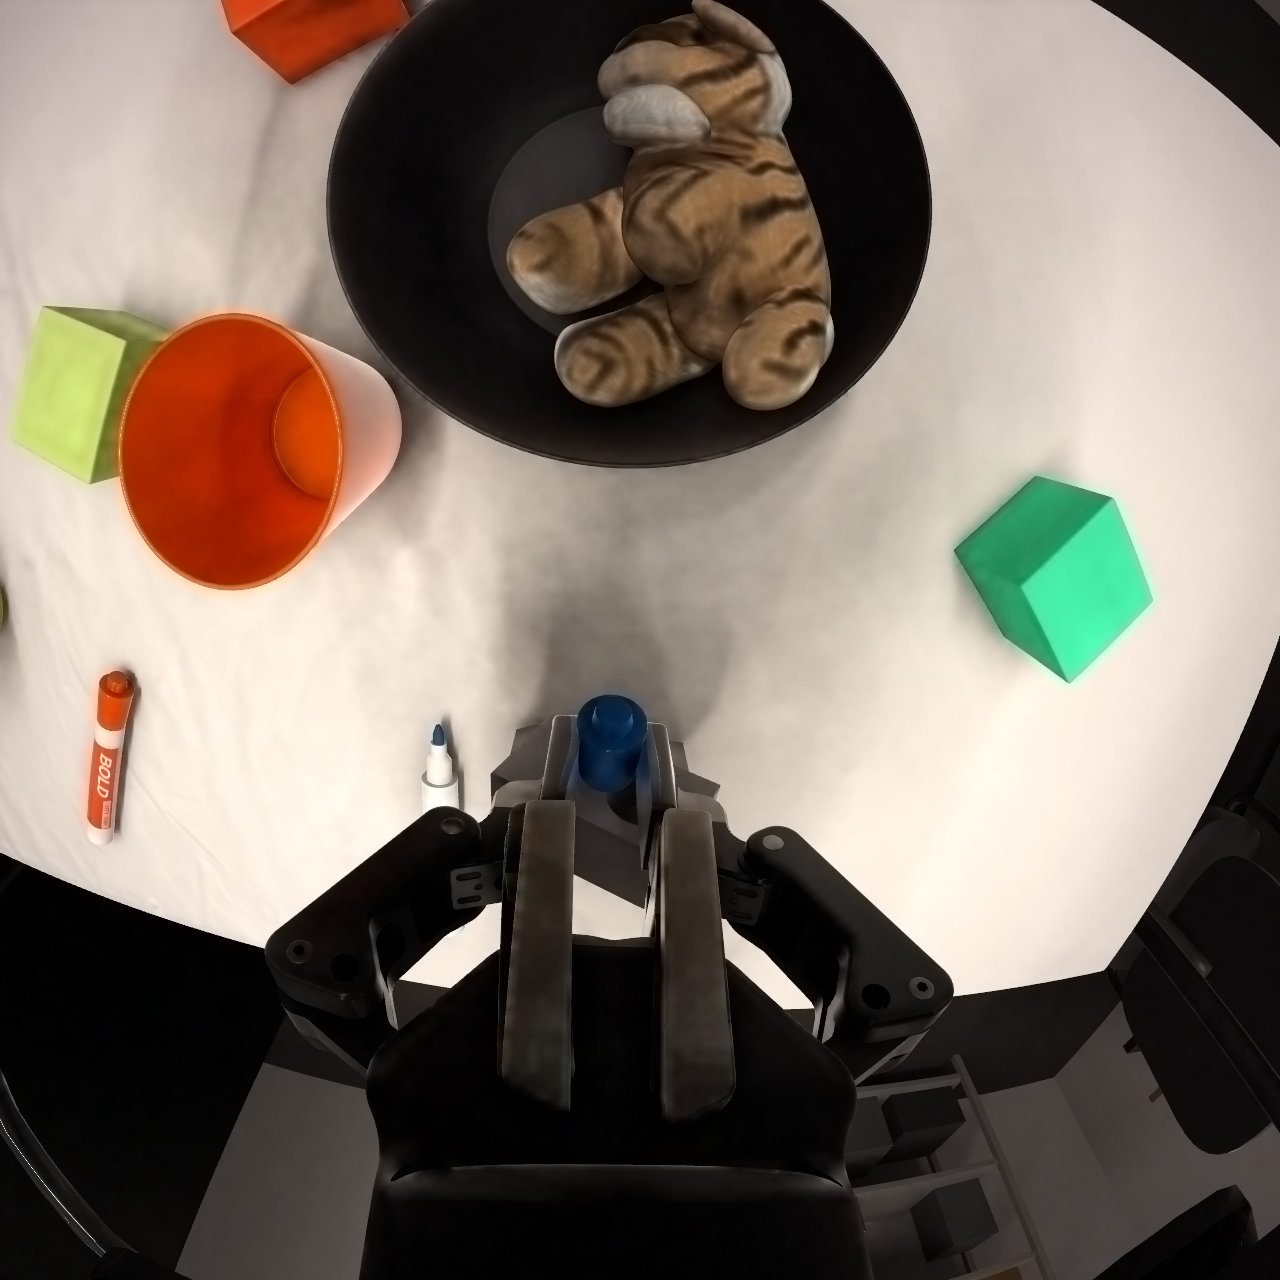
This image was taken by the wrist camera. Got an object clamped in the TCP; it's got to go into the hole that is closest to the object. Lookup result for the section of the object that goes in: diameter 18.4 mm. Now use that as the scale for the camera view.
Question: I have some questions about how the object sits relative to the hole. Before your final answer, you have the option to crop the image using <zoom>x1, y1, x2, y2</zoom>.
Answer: <zoom>570, 620, 820, 870</zoom>
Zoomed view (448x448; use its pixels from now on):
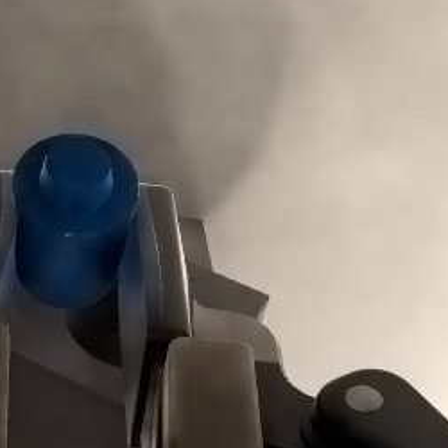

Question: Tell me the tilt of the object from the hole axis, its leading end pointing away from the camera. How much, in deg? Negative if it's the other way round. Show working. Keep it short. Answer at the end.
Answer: If it were straight, the object would be seen about 45° from end-on
It's seen about 32° from end-on
Its back end leans 45 - 32 = 13° nearer to the camera, so its leading end points further from the camera
Answer: 13

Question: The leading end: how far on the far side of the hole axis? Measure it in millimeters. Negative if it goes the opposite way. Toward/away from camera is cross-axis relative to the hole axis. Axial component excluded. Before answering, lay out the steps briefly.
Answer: Leading end at (66, 266), hole at (134, 316)
Gap along the axis ≈ 7.9 mm
Pushed straight in, it lands at (61, 299)
Its miss has a component of 4.6 px further from the camera
Scale that way ≈ 4.28 px/mm
Offset = 4.6 / 4.28 = 1.1 mm
Answer: 1.1

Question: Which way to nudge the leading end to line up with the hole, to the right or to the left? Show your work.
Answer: Leading end at (66, 266), hole at (134, 316)
Gap along the axis ≈ 7.9 mm
Pushed straight in, it lands at (61, 299)
Its miss has a component of 74.6 px to the left
Scale that way ≈ 5.96 px/mm
Offset = 74.6 / 5.96 = 12.5 mm
Answer: right
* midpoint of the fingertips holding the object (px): (71, 227)
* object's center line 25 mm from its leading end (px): (76, 177)
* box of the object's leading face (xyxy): [15, 224, 116, 310]
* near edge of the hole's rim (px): (126, 368)
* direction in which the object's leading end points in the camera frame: [-0.10, 0.68, 0.73]
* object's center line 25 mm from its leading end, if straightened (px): (82, 149)
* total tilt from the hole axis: 14 degrees
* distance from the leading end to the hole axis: 12.6 mm
